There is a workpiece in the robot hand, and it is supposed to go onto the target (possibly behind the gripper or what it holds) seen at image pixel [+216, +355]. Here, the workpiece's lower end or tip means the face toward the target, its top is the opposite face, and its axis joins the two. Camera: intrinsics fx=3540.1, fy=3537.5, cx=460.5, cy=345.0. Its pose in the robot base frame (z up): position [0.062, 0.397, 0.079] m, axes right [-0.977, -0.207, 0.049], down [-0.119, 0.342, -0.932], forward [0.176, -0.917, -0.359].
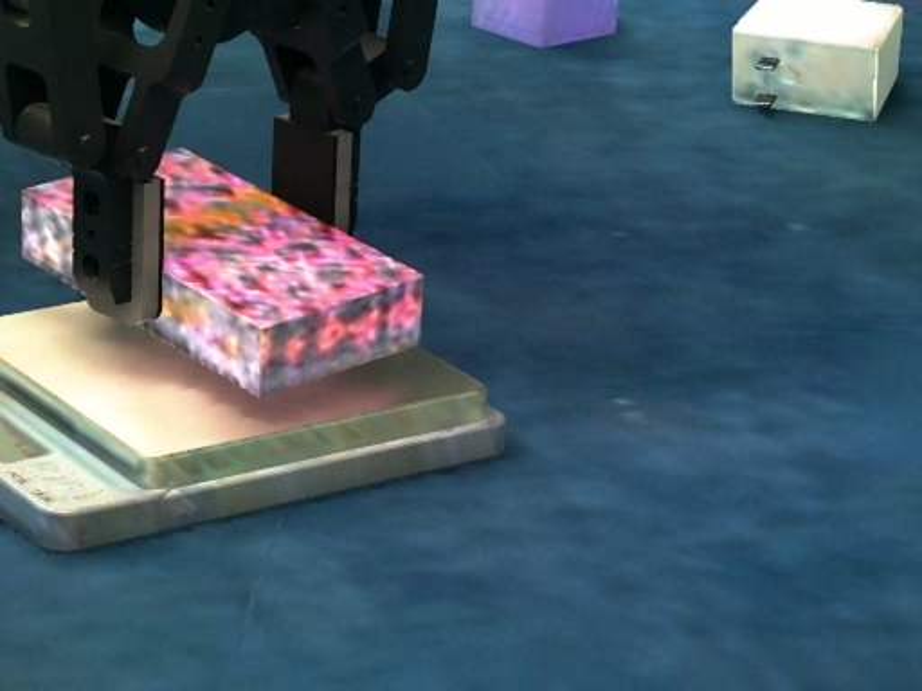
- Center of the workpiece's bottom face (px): (214, 300)
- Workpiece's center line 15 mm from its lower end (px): (221, 246)
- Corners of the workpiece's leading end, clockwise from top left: (10, 255), (174, 211), (423, 346), (259, 398)
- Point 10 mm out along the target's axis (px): (217, 318)
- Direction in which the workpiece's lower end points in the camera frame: [-0.14, 0.90, 0.42]
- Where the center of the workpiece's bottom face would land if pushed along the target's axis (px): (213, 348)
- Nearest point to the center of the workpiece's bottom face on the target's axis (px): (217, 306)
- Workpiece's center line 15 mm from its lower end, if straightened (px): (216, 244)
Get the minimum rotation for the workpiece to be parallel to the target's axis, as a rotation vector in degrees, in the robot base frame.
[3, 6, 0]
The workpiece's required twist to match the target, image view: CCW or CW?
CW
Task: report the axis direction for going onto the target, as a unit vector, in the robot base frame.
[0.00, 0.00, -1.00]
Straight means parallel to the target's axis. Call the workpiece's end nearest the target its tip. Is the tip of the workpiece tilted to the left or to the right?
The tip is tilted to the left.
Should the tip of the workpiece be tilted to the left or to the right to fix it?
The tip should be tilted to the right.
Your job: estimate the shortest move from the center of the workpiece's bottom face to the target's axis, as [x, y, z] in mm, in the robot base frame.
[-2.0, 4.2, 0.0]
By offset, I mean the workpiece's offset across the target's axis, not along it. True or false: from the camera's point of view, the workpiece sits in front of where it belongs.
False
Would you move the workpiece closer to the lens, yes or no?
Yes
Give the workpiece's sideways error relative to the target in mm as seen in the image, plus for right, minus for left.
-1 mm
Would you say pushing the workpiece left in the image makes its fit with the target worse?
Yes
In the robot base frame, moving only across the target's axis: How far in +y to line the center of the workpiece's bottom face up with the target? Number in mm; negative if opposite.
4
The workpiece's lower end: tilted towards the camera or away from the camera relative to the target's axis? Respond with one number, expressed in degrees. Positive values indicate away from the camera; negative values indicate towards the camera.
4
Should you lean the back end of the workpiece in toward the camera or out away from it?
away
